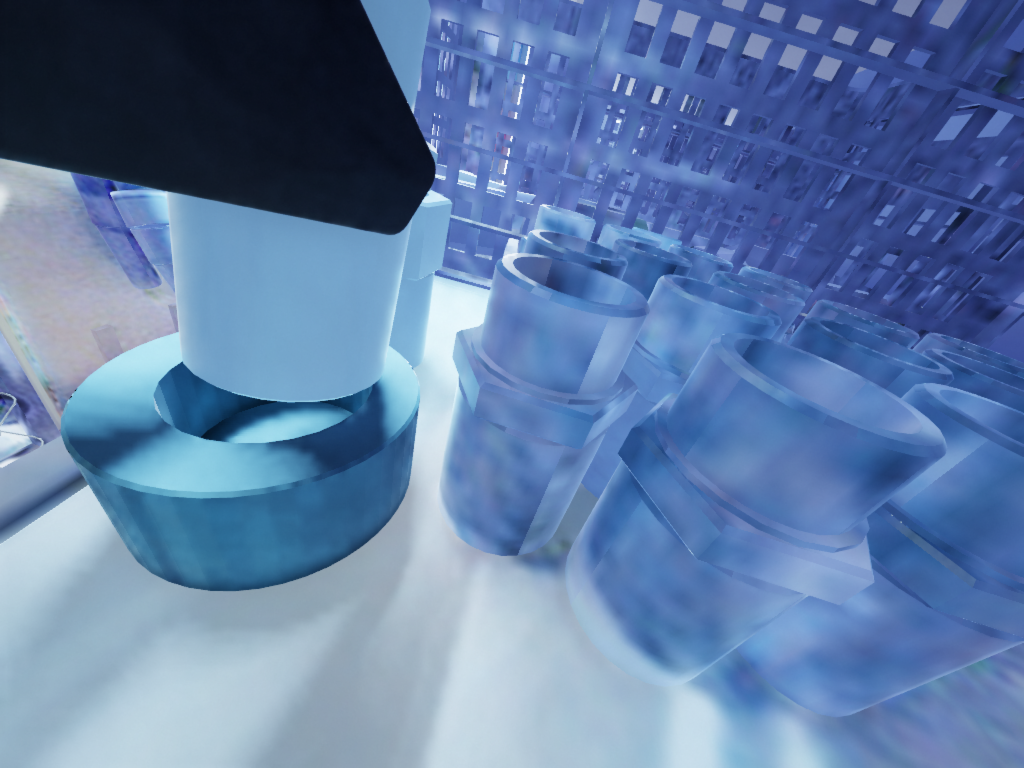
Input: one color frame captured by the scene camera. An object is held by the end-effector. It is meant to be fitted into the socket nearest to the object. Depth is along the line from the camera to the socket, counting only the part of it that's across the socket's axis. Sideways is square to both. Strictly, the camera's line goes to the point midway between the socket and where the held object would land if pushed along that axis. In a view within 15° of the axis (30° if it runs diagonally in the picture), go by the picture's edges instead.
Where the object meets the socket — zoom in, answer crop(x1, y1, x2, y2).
crop(20, 50, 510, 540)
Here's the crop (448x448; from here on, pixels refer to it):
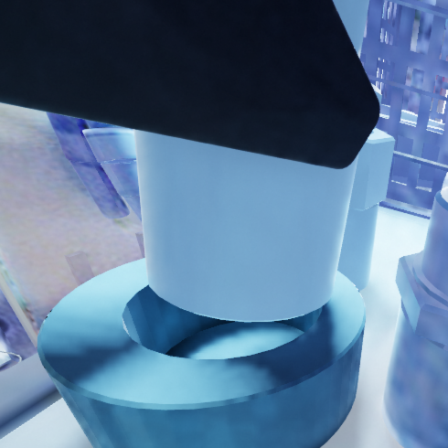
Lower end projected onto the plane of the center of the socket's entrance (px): (254, 303)
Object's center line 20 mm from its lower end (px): (258, 181)
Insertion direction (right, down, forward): [-0.24, 0.82, 0.53]
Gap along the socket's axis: 5.5 mm
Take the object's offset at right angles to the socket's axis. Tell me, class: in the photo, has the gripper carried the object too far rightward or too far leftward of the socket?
It has carried it too far rightward.
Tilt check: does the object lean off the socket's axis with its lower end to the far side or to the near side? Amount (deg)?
Near side, 3°
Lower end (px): (252, 281)
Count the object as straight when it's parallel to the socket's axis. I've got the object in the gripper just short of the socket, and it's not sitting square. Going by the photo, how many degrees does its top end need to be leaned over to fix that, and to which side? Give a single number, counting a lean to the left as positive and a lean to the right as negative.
8°
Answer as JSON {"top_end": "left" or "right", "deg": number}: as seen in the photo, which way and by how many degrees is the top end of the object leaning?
{"top_end": "right", "deg": 8}
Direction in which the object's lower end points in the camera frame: [-0.32, 0.85, 0.42]
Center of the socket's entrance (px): (235, 302)
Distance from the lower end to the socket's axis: 3.6 mm
